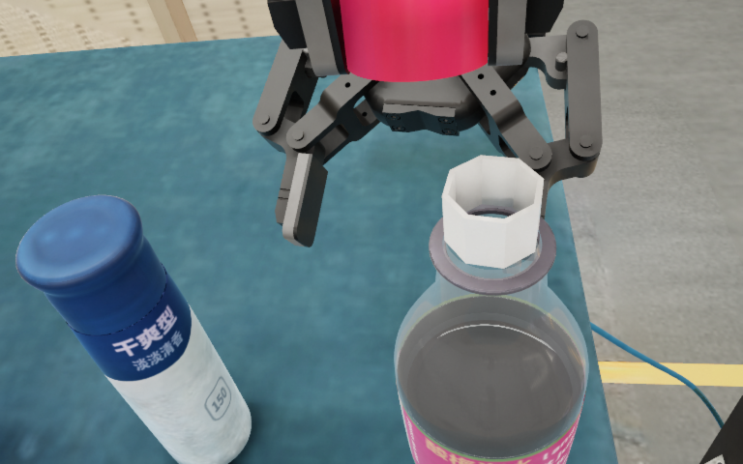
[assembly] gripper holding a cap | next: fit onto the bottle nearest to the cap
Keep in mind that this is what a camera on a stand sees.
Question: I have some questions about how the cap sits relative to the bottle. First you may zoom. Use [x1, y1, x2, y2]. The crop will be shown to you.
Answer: [270, 0, 620, 350]
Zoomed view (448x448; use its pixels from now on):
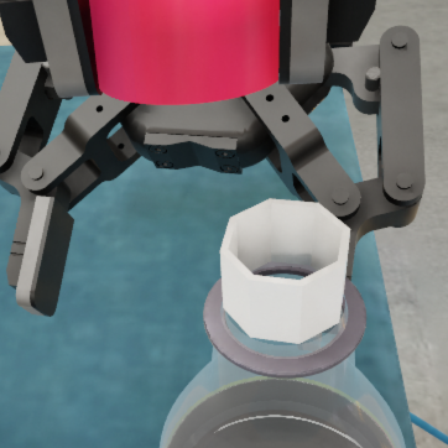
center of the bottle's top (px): (285, 239)
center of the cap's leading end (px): (189, 75)
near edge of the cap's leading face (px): (185, 104)
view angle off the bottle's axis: 47.2 deg
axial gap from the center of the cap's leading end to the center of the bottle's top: 33.2 mm
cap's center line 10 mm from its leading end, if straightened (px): (184, 18)

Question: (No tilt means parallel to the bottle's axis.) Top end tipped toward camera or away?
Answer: away

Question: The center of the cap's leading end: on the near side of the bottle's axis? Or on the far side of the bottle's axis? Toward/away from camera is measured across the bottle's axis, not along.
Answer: far side

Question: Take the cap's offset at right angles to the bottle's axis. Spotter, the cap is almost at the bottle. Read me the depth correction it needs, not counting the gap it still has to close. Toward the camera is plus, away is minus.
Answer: +4.2 mm
